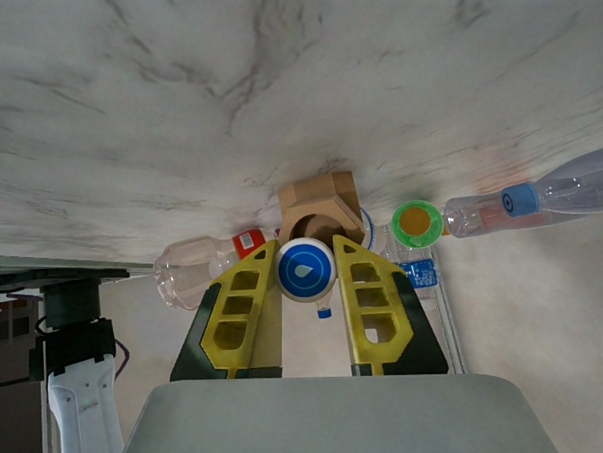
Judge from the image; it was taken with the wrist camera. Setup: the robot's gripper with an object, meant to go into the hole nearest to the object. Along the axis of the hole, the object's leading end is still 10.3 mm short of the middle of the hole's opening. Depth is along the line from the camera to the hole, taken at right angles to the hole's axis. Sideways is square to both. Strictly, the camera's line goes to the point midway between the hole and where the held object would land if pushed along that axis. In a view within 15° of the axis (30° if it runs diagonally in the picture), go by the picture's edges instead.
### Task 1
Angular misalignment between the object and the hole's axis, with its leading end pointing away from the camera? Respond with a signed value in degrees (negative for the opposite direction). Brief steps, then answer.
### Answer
Leading end at (306,267)
10 mm back along its center line: (305,269)
If it were straight, that would be at (302,275)
The difference has a component of 6.1 px toward the camera
At about 1.89 px/mm, that's 6.1 / 1.89 = 3.2 mm
Its tail end leans asin(3.2 / 10) = 19° that way, so its leading end points away from the camera
So: +19
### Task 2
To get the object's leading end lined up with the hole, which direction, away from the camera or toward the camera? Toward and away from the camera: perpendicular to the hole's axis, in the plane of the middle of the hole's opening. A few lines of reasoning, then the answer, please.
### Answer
Leading end at (306,267), hole at (317,242)
Gap along the axis ≈ 10.3 mm
Pushed straight in, it lands at (309,260)
Its miss has a component of 19.5 px away from the camera
Scale that way ≈ 1.7 px/mm
Offset = 19.5 / 1.7 = 11.5 mm
So: toward
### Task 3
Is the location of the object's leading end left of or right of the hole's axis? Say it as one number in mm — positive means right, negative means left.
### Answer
-0.4
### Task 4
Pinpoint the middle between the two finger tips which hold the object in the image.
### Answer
(303,241)
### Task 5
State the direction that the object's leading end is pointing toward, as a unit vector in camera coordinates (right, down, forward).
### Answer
[0.07, 0.07, 0.99]
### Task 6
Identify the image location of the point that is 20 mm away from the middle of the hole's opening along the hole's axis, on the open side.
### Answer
(312,255)
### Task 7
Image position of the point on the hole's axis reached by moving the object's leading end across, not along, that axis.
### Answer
(315,248)
